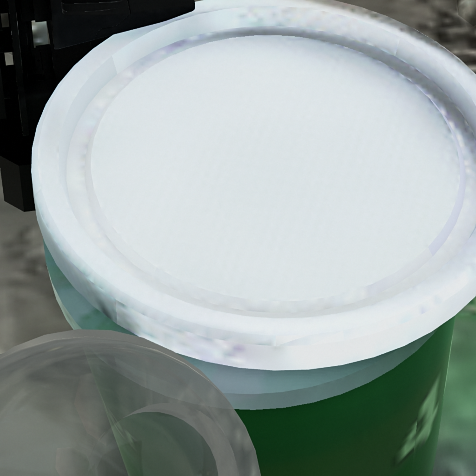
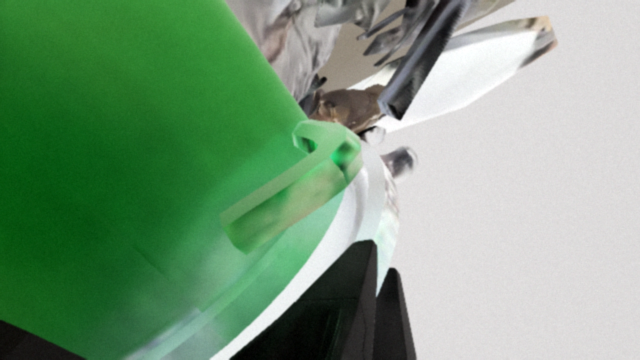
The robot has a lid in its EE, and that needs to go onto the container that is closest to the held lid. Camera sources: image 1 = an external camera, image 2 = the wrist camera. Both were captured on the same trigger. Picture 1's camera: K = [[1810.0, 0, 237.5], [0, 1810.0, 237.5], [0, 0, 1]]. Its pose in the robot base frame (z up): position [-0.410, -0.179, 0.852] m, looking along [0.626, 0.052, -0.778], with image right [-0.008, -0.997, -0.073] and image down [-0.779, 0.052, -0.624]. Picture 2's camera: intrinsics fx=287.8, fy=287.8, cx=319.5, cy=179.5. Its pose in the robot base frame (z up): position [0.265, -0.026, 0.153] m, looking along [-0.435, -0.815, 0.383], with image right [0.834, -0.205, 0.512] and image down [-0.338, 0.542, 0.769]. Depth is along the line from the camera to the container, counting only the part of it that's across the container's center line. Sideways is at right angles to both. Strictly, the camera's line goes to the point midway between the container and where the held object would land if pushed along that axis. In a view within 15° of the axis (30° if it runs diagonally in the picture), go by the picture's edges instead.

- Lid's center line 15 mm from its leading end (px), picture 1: (275, 156)
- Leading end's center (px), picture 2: (242, 240)
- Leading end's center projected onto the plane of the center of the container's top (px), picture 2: (229, 225)
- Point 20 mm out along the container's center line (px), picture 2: (234, 257)
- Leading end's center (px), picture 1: (274, 179)
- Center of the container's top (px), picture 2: (215, 237)
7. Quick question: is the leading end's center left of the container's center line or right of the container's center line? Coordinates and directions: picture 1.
Right
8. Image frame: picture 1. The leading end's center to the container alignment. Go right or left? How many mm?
Left, 9.1 mm
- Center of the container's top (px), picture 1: (257, 213)
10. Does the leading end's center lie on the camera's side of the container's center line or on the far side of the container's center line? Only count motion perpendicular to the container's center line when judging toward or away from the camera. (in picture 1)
Far side
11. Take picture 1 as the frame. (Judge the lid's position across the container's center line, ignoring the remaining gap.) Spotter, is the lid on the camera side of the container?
No
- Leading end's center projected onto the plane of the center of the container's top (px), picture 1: (276, 199)
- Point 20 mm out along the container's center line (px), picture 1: (254, 185)
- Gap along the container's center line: 14.3 mm
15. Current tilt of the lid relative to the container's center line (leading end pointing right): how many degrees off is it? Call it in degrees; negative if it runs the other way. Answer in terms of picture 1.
-5.5
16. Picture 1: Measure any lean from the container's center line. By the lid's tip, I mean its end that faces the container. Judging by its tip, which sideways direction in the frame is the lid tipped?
Left
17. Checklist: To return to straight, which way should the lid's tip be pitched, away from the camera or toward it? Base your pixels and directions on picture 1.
The tip should be pitched 2.6° away from the camera.
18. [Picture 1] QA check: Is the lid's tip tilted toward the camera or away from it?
The tip is tilted 2.6° toward the camera.
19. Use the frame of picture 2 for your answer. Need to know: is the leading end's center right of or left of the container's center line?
Right
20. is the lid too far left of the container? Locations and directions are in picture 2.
no
